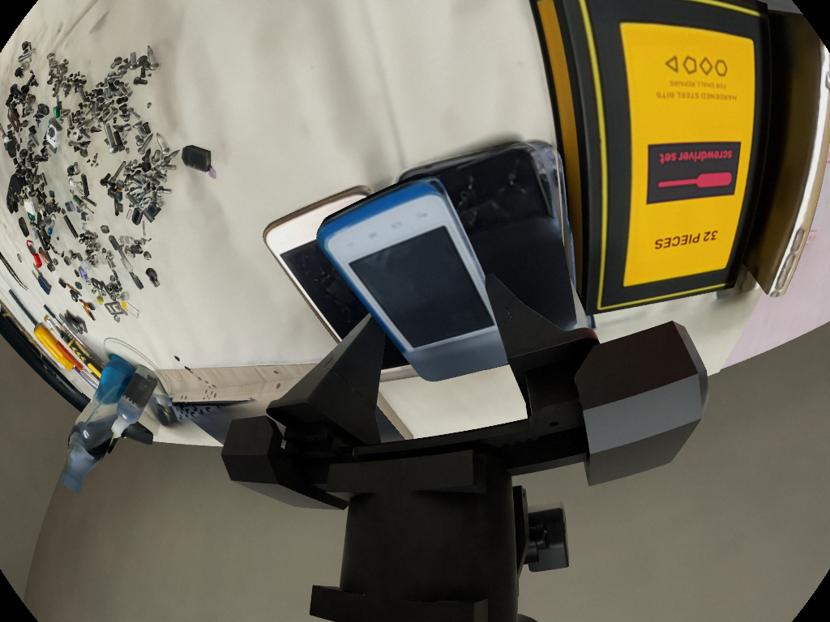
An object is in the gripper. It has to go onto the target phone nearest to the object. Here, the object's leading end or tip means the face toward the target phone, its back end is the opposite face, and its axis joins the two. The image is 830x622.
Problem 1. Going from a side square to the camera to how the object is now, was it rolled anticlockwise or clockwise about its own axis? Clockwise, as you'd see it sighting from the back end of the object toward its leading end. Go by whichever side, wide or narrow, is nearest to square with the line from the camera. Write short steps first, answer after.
Across its leading end, its midline runs from (379, 310) to (485, 275)
Square to the camera, that would run from (371, 291) to (487, 296)
So it's rolled about 26° anticlockwise
Answer: anticlockwise

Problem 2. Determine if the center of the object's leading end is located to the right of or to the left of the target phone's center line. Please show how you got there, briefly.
Leading end at (429, 293), target phone at (501, 286)
Gap along the axis ≈ 6.1 mm
Pushed straight on, it lands at (430, 286)
Its miss has a component of 71.6 px to the left
Scale that way ≈ 1.85 px/mm
Offset = 71.6 / 1.85 = 38.7 mm
Answer: left

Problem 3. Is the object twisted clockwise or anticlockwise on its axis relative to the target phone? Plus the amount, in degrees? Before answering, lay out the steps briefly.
Across its leading end, its midline runs from (379, 310) to (485, 275)
Matched to the target phone, that would run from (379, 309) to (485, 276)
So it's rolled about 1° anticlockwise
Answer: 1° anticlockwise

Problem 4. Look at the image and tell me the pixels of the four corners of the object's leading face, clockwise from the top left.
(314, 221), (434, 165), (515, 349), (426, 372)

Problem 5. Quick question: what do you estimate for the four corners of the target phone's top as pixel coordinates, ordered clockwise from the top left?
(376, 200), (537, 141), (580, 346), (475, 373)

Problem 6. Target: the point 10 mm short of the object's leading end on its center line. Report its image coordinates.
(429, 306)

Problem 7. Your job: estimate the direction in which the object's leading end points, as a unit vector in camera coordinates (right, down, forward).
[0.06, -0.69, 0.72]

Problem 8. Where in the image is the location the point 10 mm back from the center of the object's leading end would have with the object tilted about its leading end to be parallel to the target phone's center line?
(429, 306)
